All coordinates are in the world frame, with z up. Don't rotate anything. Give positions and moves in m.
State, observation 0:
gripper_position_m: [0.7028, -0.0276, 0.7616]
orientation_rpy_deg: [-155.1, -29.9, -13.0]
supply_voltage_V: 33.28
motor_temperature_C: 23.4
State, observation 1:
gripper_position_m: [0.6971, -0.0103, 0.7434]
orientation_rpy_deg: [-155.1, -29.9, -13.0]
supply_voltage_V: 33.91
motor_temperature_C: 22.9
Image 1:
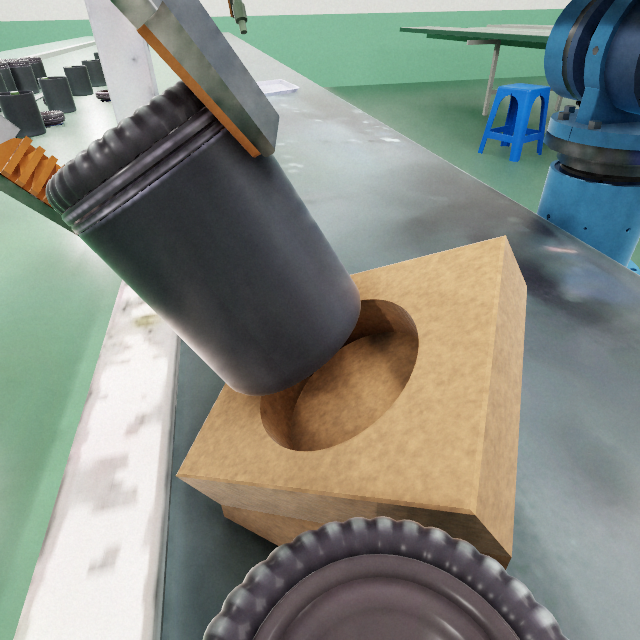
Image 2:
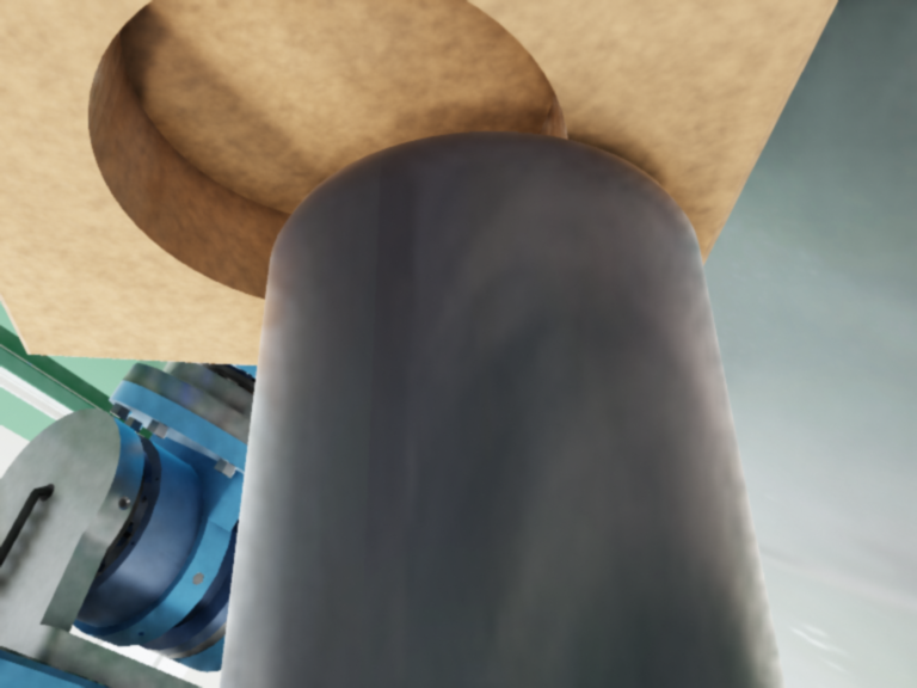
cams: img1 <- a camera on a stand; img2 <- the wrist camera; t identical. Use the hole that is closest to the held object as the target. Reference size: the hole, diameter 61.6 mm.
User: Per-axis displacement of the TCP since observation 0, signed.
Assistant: [-0.0057, 0.0173, -0.0182]
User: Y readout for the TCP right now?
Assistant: -0.0103 m
